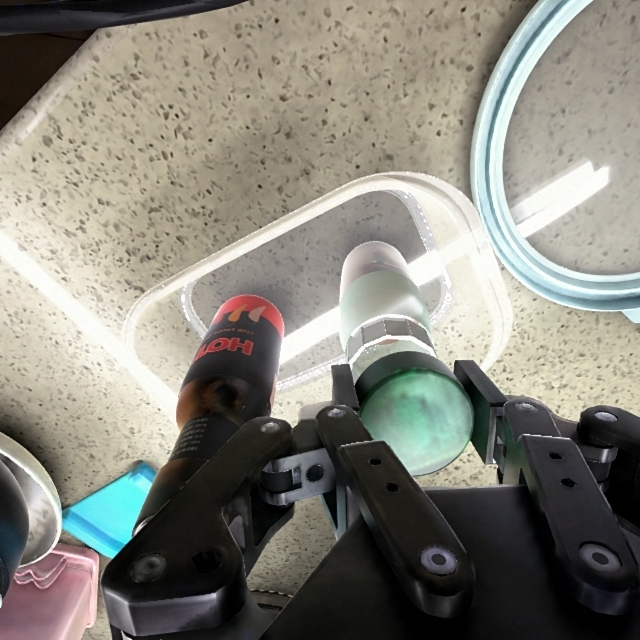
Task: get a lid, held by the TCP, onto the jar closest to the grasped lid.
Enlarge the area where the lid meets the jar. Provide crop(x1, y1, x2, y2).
crop(300, 310, 470, 480)
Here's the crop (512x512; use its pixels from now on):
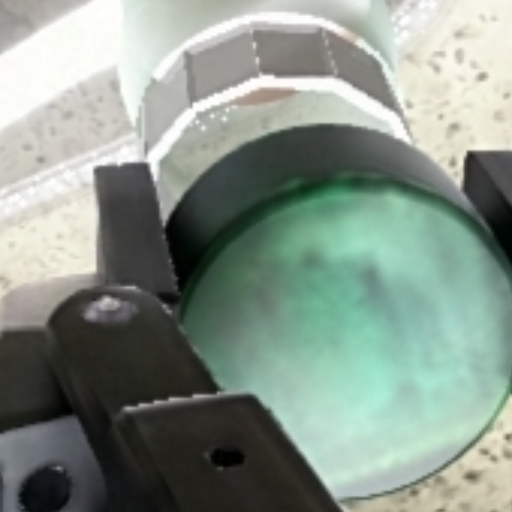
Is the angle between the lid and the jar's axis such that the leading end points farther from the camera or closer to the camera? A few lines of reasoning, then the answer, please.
If it were straight, the lid would be seen about 41° from end-on
It's seen about 30° from end-on
Its rear end leans 41 - 30 = 11° closer to the camera, so its leading end points farther from the camera
So: Farther
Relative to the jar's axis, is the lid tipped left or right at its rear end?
Right
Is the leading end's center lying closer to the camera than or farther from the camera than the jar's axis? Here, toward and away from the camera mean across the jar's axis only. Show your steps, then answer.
Leading end at (316, 279), jar at (281, 196)
Gap along the axis ≈ 8.2 mm
Pushed straight on, it lands at (307, 237)
Its miss has a component of 45.5 px farther from the camera
Scale that way ≈ 6.21 px/mm
Offset = 45.5 / 6.21 = 7.3 mm
So: Farther
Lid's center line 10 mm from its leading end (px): (332, 319)
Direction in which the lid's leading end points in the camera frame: [-0.01, -0.29, 0.96]
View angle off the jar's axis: 37°
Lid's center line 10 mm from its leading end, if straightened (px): (328, 334)
